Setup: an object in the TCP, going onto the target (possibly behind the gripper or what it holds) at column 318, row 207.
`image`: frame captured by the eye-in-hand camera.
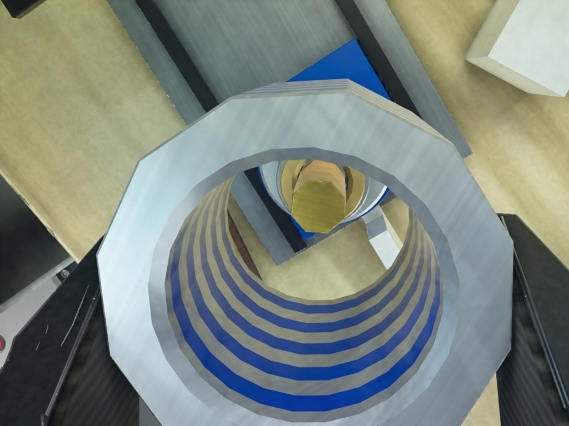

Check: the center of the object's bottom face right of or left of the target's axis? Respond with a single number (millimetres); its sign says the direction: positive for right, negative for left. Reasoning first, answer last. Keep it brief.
Leading end at (317, 212), target at (318, 207)
Gap along the axis ≈ 23.0 mm
Pushed straight on, it lands at (320, 189)
Its miss has a component of 2.1 px right
Scale that way ≈ 4.72 px/mm
Offset = 2.1 / 4.72 = 0.4 mm
=> 0.4

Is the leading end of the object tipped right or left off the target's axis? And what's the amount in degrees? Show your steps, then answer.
Leading end at (317, 212)
30 mm back along its center line: (307, 264)
If it were straight, that would be at (310, 261)
The difference has a component of 2.4 px left
At about 7.56 px/mm, that's 2.4 / 7.56 = 0.3 mm
Its back end leans asin(0.3 / 30) = 1° that way, so its leading end points right
=> 1 deg right

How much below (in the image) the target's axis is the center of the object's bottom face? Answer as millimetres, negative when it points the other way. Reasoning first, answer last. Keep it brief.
Leading end at (317, 212), target at (318, 207)
Gap along the axis ≈ 23.0 mm
Pushed straight on, it lands at (320, 189)
Its miss has a component of 17.9 px up in the image
Scale that way ≈ 4.62 px/mm
Offset = 17.9 / 4.62 = 3.9 mm
=> -3.9

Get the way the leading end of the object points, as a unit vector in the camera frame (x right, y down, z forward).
[0.09, -0.23, 0.97]

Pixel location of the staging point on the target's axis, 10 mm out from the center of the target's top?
(316, 217)
